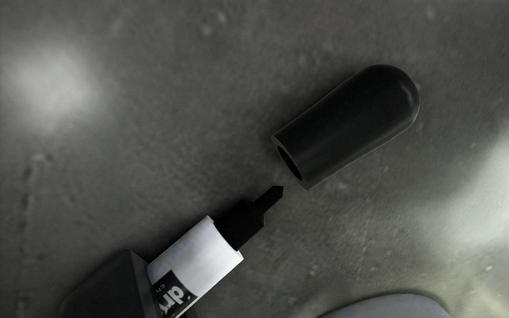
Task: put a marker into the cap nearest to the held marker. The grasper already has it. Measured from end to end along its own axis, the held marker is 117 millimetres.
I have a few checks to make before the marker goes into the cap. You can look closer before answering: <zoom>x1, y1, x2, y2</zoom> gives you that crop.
<zoom>170, 120, 330, 280</zoom>
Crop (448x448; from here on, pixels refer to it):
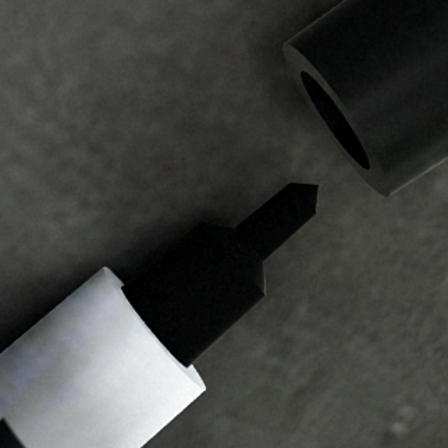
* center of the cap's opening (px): (334,120)
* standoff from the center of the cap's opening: 3 mm
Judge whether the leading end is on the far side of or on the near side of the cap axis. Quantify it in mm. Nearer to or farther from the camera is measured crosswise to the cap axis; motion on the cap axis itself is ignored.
10 mm to the far side
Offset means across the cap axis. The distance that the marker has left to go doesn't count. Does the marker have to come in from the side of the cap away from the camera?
Yes
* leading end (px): (318,184)
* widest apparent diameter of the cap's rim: 119 px
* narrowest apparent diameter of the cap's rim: 19 px
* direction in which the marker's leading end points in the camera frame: [0.76, -0.64, 0.12]
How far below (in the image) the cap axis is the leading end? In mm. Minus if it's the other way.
+4
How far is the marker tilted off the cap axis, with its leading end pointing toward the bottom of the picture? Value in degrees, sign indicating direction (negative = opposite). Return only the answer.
-6
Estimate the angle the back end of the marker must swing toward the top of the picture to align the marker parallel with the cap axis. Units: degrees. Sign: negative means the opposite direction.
+6
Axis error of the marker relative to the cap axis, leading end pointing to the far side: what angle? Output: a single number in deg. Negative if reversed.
+2
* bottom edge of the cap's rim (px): (368,169)
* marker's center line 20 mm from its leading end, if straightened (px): (148,300)
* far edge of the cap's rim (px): (327,126)
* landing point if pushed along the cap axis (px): (346,165)
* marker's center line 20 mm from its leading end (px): (162,320)
